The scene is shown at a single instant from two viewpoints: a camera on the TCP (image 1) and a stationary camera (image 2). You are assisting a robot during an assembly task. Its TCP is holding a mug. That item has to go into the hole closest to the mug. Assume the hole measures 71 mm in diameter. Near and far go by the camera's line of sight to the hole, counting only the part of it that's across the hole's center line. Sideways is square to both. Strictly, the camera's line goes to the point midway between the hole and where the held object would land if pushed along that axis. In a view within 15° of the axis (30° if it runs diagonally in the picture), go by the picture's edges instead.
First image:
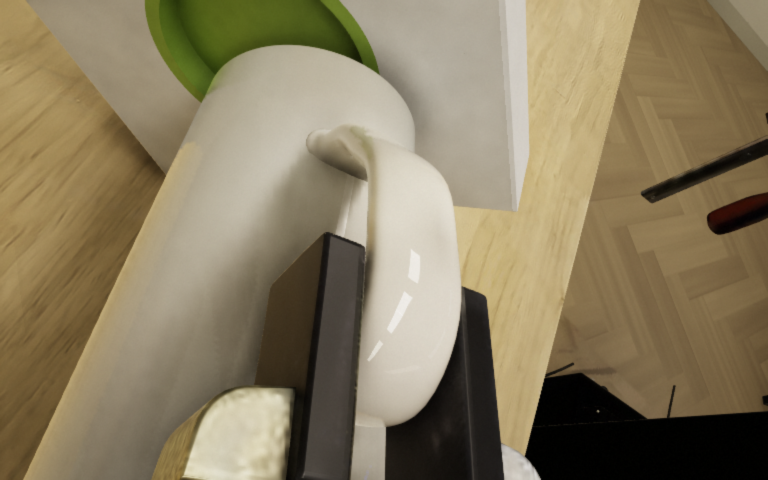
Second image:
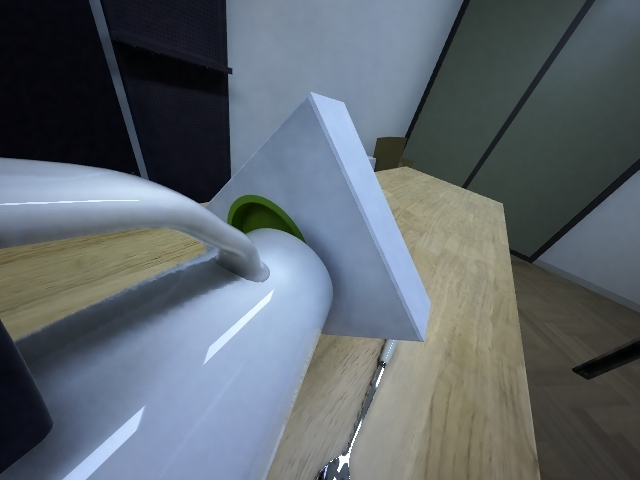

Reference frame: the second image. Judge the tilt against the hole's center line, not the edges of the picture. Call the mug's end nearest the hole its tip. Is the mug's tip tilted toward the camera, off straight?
No.
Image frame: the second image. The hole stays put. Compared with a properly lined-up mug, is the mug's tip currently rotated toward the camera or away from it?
The tip is rotated 8° away from the camera.
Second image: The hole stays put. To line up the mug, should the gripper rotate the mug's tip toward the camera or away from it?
Rotate the tip 8° toward the camera.
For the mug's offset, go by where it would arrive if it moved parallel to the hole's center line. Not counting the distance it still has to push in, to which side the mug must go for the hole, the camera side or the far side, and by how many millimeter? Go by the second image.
To the far side, 12.4 mm.
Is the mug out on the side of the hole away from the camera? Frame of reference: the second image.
No
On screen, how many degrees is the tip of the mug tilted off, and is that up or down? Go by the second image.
6°, up
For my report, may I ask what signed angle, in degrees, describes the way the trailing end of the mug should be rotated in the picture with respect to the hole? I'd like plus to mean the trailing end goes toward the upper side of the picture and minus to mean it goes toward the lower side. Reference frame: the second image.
+6°
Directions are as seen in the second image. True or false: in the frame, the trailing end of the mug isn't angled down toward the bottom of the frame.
False
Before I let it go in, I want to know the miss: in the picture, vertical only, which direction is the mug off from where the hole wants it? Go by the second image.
Down
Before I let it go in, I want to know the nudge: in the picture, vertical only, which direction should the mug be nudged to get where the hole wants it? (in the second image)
Up
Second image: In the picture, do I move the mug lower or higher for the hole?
Move it higher in the picture.
